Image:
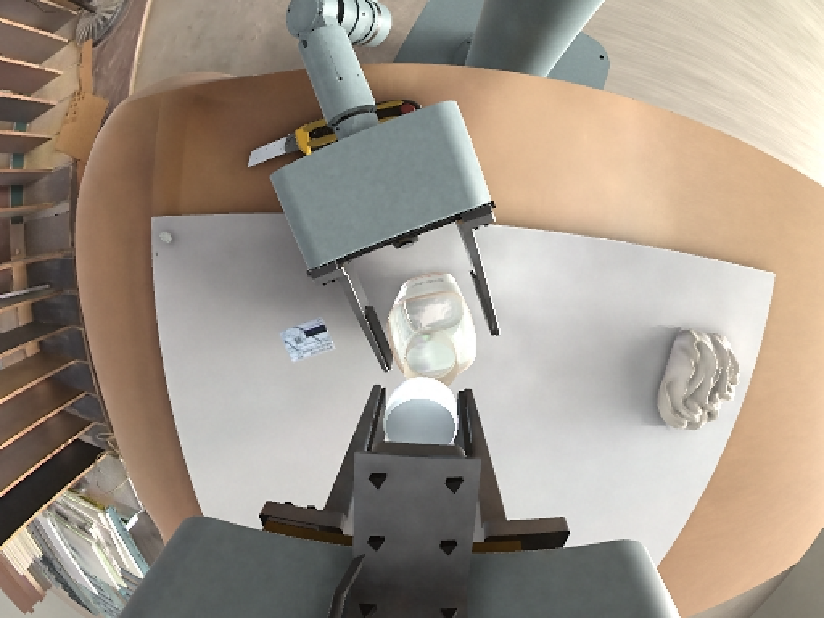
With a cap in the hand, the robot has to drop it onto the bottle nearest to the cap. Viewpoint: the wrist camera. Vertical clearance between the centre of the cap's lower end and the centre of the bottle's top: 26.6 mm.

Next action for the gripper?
Shift the cap 4.4 mm right and 13.0 mm closer to the camera. Then slide it straight on.
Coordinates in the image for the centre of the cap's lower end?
(421, 408)
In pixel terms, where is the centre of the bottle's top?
(430, 367)
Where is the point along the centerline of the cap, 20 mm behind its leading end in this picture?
(420, 428)
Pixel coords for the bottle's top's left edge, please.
(403, 366)
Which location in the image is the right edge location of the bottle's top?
(458, 368)
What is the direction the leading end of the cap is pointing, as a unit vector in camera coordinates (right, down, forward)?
[0.06, -0.25, 0.97]
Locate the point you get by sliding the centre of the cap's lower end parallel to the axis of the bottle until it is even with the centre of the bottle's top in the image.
(423, 386)
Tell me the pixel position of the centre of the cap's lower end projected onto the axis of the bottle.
(430, 387)
